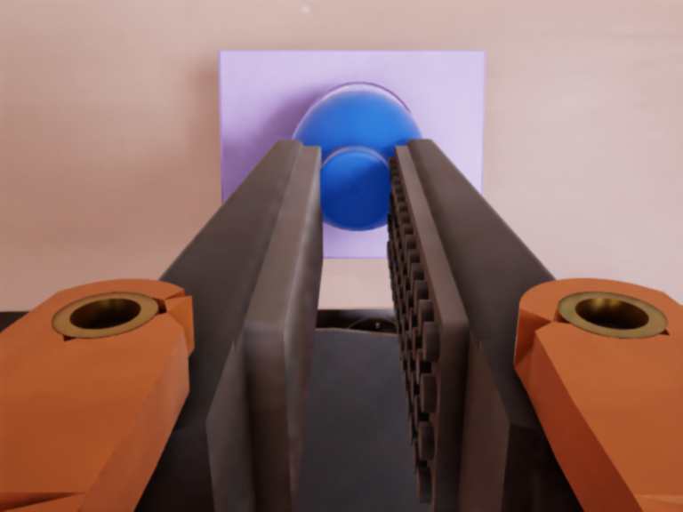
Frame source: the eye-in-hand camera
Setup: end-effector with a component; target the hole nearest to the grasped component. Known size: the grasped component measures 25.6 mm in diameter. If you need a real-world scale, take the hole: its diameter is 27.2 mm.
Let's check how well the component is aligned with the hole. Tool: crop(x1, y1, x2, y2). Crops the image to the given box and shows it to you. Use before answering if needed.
crop(220, 0, 480, 260)
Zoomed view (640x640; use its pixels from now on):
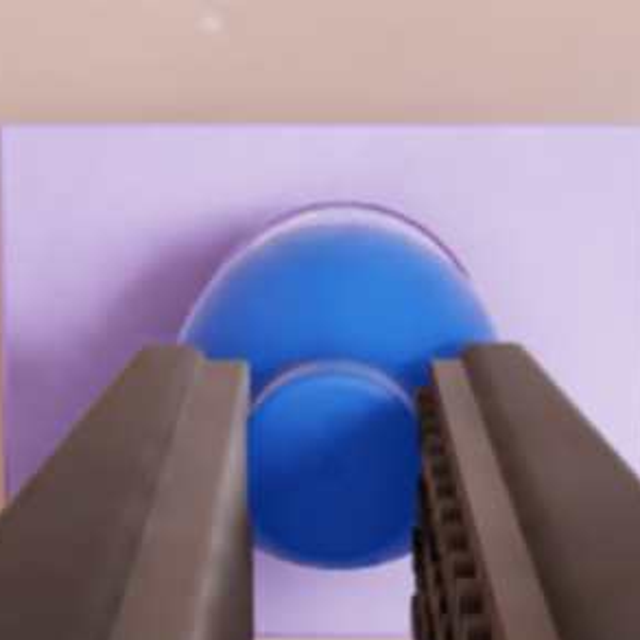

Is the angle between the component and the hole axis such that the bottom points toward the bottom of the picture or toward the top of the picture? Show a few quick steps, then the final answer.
Bottom at [343, 344]
30 mm back along its center line: [335, 428]
If it were straight, that would be at [358, 317]
The difference has a component of 109.7 px toward the bottom of the picture
At about 14.51 px/mm, that's 109.7 / 14.51 = 7.6 mm
Its rear end leans asin(7.6 / 30) = 15° that way, so its bottom points toward the top of the picture
Answer: Up

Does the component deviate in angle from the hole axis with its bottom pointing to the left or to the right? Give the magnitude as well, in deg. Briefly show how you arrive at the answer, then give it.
Bottom at [343, 344]
30 mm back along its center line: [335, 428]
If it were straight, that would be at [358, 317]
The difference has a component of 21.9 px to the left
At about 14.29 px/mm, that's 21.9 / 14.29 = 1.5 mm
Its rear end leans asin(1.5 / 30) = 3° that way, so its bottom points to the right
Answer: Right, 3°
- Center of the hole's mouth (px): [341, 351]
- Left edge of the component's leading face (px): [209, 343]
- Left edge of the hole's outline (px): [194, 351]

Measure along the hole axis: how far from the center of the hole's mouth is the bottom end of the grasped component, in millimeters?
Hard to tell from nearly end-on: about 2 to 19 mm. A look from the side would settle it.
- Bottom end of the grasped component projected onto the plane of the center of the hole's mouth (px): [340, 350]
